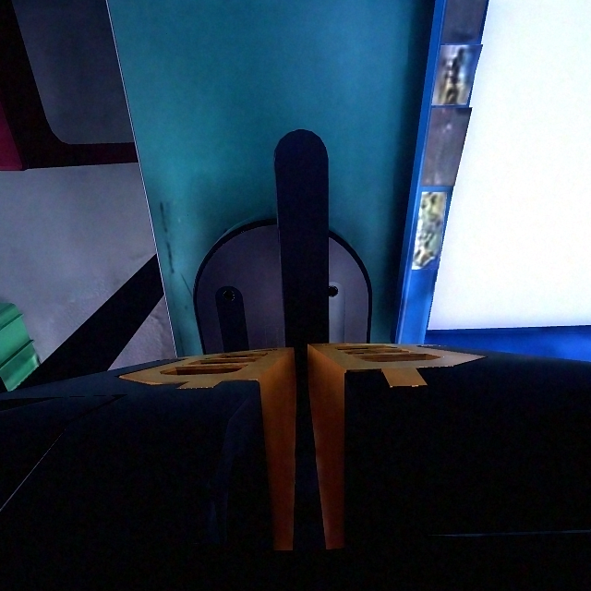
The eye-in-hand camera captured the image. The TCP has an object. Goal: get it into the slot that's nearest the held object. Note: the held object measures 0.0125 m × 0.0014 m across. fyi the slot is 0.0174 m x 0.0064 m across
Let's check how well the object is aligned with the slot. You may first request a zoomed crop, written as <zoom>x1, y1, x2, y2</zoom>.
<zoom>180, 360, 390, 570</zoom>
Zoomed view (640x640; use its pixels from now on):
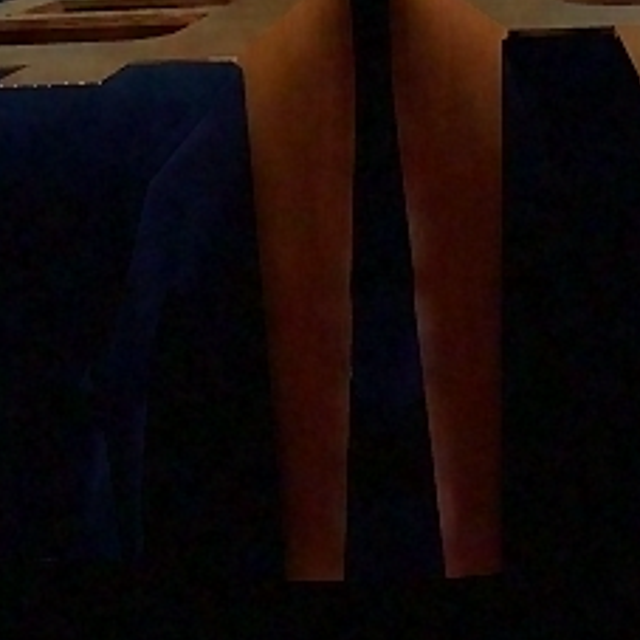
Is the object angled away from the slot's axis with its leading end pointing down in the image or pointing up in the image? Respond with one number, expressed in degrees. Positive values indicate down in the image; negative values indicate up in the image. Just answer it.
27
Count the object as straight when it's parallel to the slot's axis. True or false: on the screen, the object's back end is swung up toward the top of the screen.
True
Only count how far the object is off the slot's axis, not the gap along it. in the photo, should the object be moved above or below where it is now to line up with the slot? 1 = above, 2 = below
2
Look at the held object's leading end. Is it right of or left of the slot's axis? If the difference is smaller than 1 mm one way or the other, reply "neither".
neither
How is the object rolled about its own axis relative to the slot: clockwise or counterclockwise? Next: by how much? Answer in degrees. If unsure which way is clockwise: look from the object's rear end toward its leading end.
Counterclockwise, 14 degrees
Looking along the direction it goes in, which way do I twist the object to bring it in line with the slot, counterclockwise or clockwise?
Twist it 14° clockwise.
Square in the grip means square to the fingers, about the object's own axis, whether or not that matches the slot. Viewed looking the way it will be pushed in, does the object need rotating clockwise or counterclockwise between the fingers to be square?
clockwise
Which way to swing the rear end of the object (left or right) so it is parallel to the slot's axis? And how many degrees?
Right, 1 degree
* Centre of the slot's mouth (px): (410, 462)
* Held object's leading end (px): (405, 400)
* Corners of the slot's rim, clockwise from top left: (338, 434), (479, 429), (484, 491), (338, 495)
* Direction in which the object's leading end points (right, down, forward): [0.04, 0.91, 0.41]
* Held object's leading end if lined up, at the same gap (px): (410, 449)
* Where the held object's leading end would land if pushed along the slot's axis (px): (405, 415)
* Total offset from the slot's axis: 4.9 mm
